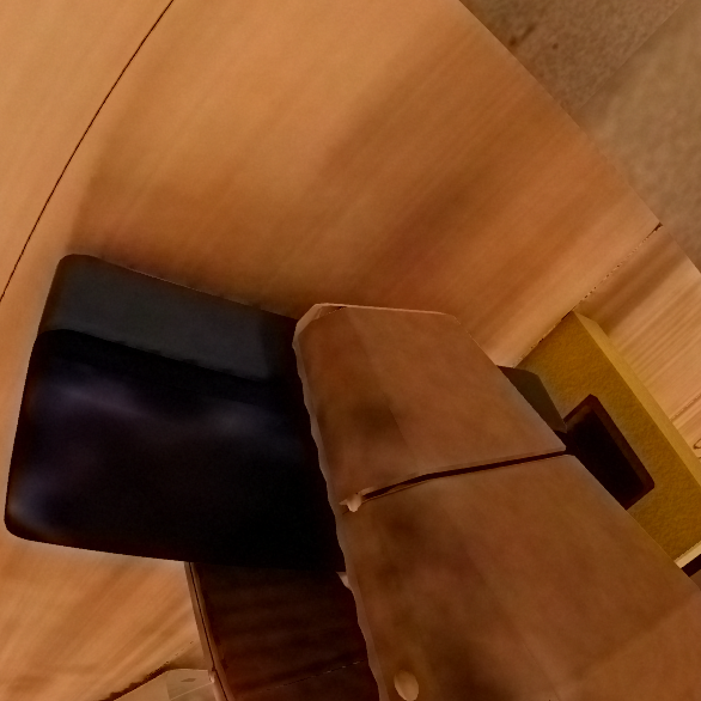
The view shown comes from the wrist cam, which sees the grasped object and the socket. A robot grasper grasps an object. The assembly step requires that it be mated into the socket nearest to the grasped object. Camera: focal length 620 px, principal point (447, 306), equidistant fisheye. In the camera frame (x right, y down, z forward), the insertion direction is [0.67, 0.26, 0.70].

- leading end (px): (502, 478)
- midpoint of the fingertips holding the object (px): (278, 436)
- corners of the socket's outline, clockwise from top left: (462, 513), (588, 402), (645, 487), (503, 594)
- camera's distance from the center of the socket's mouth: 20.4 cm
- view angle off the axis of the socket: 32.8°
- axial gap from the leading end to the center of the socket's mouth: 2.9 cm
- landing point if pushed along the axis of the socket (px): (556, 481)
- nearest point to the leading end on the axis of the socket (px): (490, 502)
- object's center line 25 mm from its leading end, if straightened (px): (443, 473)

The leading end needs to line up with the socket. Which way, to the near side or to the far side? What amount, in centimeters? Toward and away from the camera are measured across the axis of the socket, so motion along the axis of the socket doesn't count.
0.4 cm to the far side

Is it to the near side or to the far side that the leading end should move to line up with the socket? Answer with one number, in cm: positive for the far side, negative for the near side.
0.4

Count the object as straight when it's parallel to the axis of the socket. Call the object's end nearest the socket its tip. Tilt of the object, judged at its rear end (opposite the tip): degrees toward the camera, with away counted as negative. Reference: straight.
-12.1°

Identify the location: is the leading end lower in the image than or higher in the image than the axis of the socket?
higher

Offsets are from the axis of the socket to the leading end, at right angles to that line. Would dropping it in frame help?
Yes

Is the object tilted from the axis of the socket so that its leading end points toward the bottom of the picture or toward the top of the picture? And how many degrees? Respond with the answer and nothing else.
1.1° down
